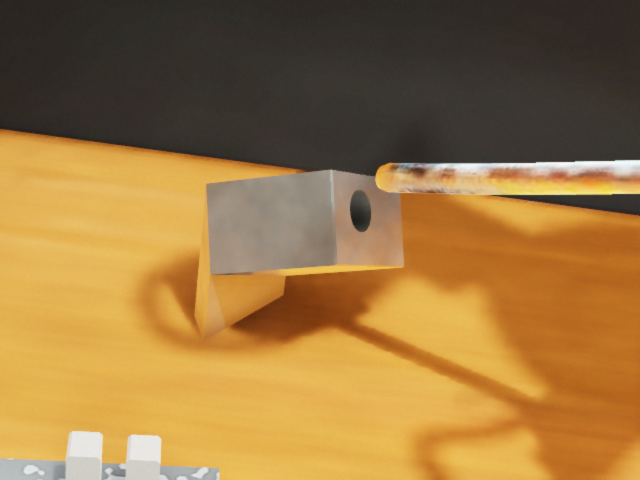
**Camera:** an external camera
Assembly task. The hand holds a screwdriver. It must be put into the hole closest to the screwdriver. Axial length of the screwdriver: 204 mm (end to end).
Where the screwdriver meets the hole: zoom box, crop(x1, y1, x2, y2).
crop(270, 130, 470, 330)
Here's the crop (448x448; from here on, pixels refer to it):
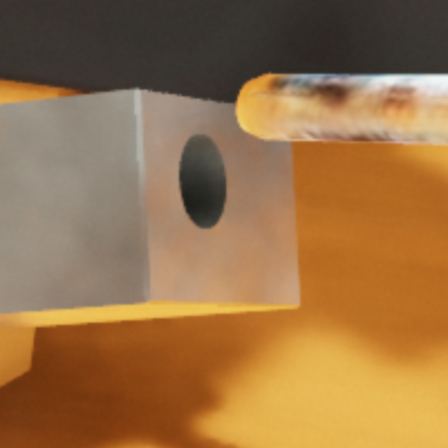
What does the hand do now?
Tilt the screwdriver's back end 7° toward the top of the picture and 8° away from the viewer, pivoting on its leading end. Shift the screwdriver 7.1 mm toward the bottom of the picture and 7.0 mm away from the viewer. Then guide it straight in.
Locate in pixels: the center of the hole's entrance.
(203,181)
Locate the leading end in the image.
(250,106)
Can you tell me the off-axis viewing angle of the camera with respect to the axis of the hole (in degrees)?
62°
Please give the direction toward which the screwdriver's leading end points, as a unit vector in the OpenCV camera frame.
[-0.80, -0.06, 0.60]
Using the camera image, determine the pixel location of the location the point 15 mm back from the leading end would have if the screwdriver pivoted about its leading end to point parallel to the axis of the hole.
(386,91)
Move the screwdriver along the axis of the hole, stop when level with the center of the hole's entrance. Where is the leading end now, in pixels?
(164,115)
